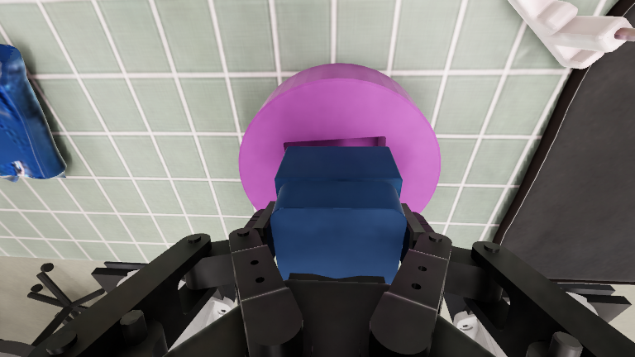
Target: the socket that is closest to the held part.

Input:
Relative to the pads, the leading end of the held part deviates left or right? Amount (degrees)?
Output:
0°
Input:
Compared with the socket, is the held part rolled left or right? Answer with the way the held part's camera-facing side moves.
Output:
right
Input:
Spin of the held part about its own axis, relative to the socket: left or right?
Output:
right
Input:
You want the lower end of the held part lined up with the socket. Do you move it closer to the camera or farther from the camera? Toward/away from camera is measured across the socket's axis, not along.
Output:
farther
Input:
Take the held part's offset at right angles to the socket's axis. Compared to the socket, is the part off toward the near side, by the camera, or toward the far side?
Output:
Toward the near side, 2.3 mm.
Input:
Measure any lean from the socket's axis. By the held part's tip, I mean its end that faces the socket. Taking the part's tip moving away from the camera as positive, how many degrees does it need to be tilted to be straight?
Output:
-4°
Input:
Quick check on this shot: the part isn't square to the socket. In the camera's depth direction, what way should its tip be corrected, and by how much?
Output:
Toward the camera, 4°
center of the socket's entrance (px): (336, 181)
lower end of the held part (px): (336, 189)
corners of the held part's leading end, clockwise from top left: (286, 146), (389, 146), (379, 225), (294, 223)
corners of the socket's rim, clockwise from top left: (282, 142), (386, 136), (382, 213), (297, 216)
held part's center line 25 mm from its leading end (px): (336, 212)
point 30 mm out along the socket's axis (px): (336, 209)
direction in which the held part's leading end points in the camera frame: [0.07, -0.52, 0.85]
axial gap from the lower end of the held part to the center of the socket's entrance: 12.3 mm
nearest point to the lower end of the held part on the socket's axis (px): (336, 191)
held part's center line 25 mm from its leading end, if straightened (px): (336, 214)
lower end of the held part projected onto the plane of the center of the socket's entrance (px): (337, 178)
